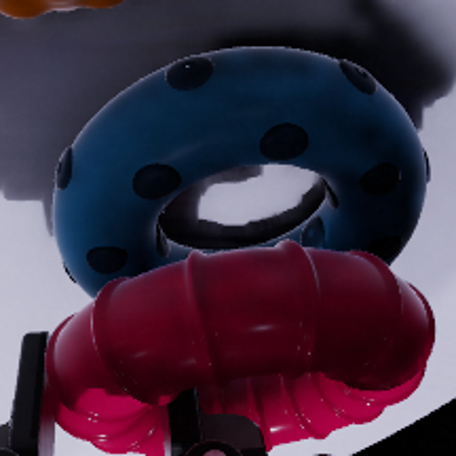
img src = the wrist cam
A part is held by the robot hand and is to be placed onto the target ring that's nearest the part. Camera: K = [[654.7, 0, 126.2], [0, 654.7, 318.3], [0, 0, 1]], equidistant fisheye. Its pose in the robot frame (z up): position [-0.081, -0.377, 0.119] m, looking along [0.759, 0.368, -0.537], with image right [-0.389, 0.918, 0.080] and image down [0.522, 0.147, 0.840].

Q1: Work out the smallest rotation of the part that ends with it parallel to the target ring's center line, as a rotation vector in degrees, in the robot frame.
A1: [3, -7, 0]
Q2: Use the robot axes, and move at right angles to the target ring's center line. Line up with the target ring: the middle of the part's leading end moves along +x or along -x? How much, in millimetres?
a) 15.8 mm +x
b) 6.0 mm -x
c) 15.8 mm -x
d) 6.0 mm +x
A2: c
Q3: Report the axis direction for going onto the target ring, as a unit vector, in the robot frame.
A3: [0.00, 0.00, -1.00]
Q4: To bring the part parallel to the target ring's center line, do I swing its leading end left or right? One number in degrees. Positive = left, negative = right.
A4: 2
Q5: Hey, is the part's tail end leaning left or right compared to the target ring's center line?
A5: Left
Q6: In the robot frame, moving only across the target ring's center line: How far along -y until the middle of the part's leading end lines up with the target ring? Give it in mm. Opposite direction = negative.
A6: 1.4
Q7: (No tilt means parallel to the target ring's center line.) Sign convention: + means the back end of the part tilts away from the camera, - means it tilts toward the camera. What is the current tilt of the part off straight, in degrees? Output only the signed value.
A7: +8
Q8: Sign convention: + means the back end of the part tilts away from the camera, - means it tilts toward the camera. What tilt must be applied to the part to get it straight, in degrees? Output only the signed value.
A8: -8
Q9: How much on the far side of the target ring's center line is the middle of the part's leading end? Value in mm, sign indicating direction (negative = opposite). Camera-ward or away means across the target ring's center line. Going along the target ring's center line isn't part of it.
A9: 13.2
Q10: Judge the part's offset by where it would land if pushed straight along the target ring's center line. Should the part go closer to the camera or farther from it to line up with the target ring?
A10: Closer
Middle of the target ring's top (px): (255, 256)
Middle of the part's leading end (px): (232, 319)
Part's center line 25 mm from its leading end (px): (247, 416)
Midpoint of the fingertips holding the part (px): (105, 354)
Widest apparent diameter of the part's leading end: 319 px
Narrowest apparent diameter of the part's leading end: 131 px
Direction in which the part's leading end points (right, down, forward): [-0.08, -0.91, 0.41]
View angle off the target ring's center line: 54°
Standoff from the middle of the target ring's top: 7.7 mm
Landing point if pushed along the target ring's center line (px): (227, 293)
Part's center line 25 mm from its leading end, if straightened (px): (249, 410)
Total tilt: 8°
